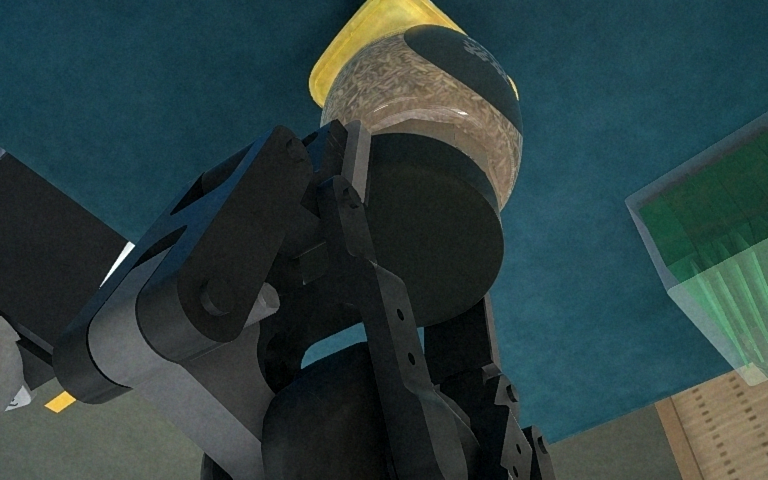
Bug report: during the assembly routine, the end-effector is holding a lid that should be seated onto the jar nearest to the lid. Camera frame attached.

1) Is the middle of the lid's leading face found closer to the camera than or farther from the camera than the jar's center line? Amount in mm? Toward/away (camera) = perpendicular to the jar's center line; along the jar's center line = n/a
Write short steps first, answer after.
Leading end at (398, 218), jar at (420, 212)
Gap along the axis ≈ 16.9 mm
Pushed straight on, it lands at (400, 189)
Its miss has a component of 21.7 px closer to the camera
Scale that way ≈ 2.4 px/mm
Offset = 21.7 / 2.4 = 9.0 mm
=> Closer, 9.0 mm
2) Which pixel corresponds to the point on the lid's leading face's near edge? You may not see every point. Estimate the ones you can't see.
(400, 130)
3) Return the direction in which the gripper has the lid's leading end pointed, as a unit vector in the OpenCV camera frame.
[0.05, -0.62, 0.79]
